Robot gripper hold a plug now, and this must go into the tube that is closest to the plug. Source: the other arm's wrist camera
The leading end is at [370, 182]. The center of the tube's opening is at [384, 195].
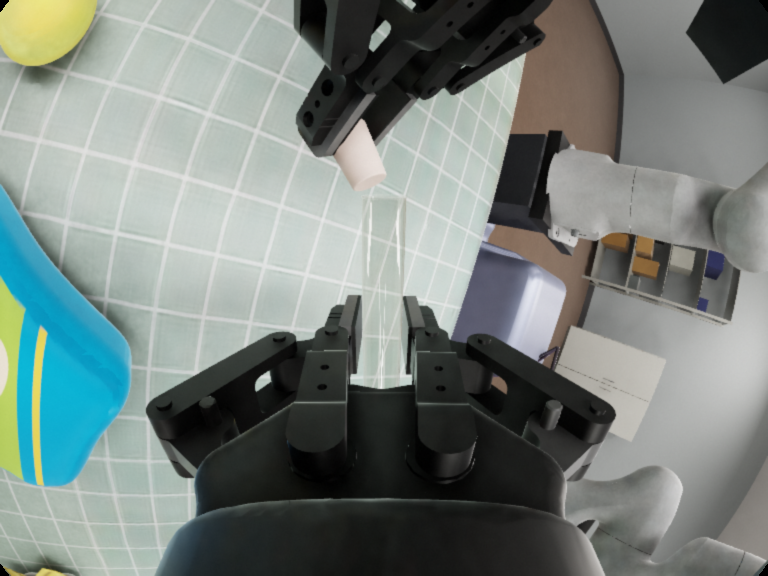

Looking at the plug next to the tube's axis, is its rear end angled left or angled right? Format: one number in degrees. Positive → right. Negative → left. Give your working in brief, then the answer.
Leading end at [370, 182]
20 mm back along its center line: [351, 144]
If it were straight, that would be at [370, 135]
The difference has a component of 20.4 px left
At about 2.37 px/mm, that's 20.4 / 2.37 = 8.6 mm
Its rear end leans asin(8.6 / 20) = 25° that way, so its leading end points right
=> -25
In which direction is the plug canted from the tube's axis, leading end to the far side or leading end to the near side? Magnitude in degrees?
Near side, 19 degrees
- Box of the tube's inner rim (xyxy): [364, 194, 403, 196]
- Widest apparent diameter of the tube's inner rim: 39 px
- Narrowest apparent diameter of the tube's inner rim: 2 px
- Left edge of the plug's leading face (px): [353, 190]
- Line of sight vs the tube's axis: 87 degrees
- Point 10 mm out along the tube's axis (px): [384, 172]
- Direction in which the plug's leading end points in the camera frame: [0.42, 0.91, 0.02]
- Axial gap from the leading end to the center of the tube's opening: 5.5 mm
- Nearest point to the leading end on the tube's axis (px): [384, 182]
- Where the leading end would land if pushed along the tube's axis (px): [370, 195]
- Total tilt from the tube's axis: 31 degrees
